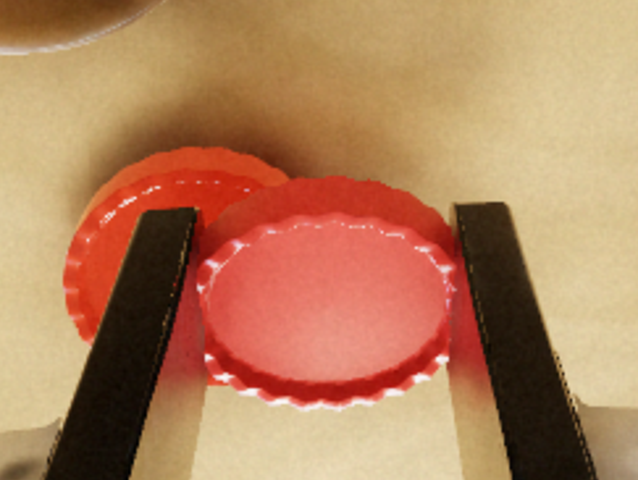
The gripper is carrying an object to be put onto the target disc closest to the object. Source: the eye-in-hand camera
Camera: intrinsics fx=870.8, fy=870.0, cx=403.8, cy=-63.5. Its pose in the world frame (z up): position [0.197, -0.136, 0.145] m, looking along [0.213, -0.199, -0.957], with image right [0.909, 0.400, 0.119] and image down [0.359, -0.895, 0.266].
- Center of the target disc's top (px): (195, 285)
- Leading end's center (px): (328, 276)
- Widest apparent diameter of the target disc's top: 264 px
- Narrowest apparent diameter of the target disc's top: 221 px
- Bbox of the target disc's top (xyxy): [61, 170, 324, 392]
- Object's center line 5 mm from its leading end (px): (328, 312)
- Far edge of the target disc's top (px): (191, 392)
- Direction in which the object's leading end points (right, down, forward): [-0.06, -0.47, 0.88]
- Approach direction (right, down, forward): [-0.12, -0.27, 0.96]
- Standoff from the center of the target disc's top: 0.007 m
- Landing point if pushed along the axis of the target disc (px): (326, 238)
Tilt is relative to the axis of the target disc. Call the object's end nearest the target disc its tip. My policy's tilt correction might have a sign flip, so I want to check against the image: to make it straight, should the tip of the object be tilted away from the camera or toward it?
The tip should be tilted away from the camera.
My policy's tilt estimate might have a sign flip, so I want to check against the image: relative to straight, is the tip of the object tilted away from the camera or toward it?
The tip is tilted toward the camera.
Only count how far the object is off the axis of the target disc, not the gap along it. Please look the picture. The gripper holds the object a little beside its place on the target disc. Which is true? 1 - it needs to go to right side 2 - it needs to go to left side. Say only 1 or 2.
2
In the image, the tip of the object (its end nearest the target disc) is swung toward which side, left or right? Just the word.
right
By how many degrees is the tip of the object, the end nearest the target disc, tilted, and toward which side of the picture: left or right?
2° to the right
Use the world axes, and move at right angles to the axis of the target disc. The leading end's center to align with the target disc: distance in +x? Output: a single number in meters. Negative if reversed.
-0.013
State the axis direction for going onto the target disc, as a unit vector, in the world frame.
[0.00, 0.00, -1.00]
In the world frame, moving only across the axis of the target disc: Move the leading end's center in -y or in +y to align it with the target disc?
-y
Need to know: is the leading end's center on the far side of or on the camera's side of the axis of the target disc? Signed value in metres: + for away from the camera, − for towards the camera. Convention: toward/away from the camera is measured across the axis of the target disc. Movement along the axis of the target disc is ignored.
-0.007
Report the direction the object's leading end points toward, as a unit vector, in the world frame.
[-0.03, 0.22, -0.97]
